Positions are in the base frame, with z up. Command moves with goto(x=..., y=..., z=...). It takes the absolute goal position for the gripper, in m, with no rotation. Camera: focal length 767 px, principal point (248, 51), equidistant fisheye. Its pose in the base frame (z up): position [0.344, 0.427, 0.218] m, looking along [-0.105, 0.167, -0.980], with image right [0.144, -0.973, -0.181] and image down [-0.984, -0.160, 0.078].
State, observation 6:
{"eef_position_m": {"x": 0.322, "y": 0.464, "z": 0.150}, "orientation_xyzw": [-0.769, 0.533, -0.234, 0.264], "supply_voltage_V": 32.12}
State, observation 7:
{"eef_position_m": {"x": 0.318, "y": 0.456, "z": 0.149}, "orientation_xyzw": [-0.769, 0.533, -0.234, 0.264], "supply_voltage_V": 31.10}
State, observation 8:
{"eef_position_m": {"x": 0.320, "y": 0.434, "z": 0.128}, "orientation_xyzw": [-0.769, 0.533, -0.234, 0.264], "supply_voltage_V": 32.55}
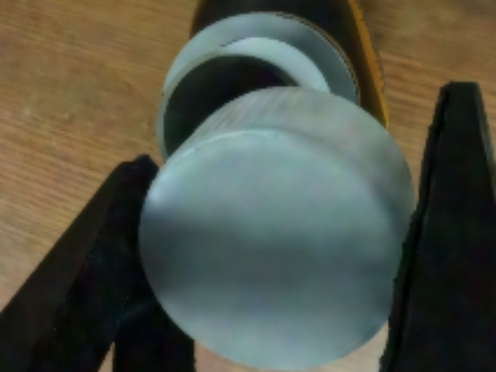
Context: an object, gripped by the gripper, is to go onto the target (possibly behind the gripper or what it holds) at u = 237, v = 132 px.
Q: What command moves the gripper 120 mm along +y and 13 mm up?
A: goto(x=0.320, y=0.554, z=0.141)
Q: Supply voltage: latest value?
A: 32.55 V
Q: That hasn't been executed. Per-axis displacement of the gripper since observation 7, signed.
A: {"x": 0.002, "y": -0.022, "z": -0.021}
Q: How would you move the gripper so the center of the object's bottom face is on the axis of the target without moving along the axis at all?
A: goto(x=0.327, y=0.443, z=0.128)
